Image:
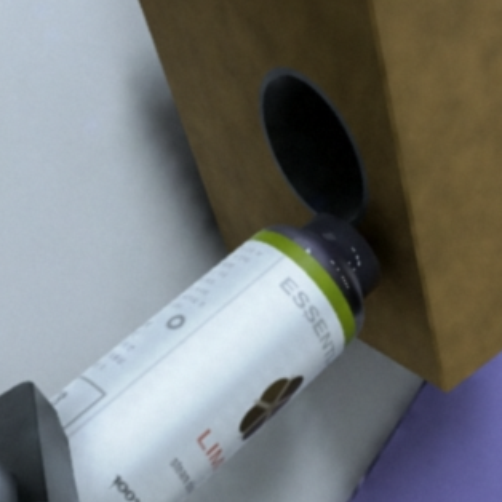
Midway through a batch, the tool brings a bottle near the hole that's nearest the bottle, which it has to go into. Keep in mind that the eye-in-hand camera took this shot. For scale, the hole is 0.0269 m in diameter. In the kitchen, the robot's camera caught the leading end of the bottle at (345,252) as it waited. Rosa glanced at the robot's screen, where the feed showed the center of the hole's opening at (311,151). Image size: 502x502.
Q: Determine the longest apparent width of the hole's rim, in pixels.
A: 163 px

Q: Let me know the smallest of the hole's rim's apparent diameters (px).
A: 74 px

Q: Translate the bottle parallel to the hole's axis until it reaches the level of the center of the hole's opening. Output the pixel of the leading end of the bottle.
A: (363,241)

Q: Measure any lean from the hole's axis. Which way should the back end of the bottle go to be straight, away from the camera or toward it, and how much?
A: Away from the camera, 2 degrees.

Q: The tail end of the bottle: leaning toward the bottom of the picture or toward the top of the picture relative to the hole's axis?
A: down
